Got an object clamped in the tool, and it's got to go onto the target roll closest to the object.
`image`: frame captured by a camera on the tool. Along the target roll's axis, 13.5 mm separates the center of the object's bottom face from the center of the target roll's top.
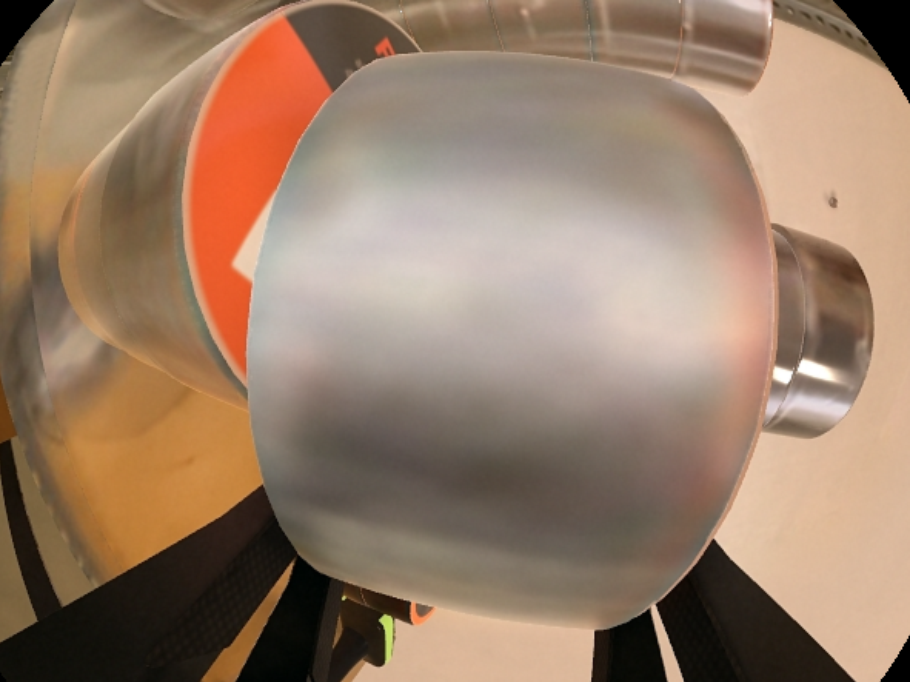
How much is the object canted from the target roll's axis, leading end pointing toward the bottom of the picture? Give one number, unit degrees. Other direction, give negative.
-2

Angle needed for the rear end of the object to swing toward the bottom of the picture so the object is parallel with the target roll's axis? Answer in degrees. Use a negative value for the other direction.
-2

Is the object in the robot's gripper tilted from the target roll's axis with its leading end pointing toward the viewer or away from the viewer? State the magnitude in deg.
Toward, 10 degrees

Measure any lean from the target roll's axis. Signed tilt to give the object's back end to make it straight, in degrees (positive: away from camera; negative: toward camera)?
-10°
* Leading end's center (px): (413, 322)
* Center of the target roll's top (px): (388, 212)
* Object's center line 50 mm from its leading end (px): (606, 350)
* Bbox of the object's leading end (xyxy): [239, 57, 462, 574]
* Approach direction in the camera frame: [-0.92, -0.17, 0.36]
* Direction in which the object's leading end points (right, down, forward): [-0.97, -0.15, 0.18]
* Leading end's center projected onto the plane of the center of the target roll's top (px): (370, 316)
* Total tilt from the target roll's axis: 10 degrees
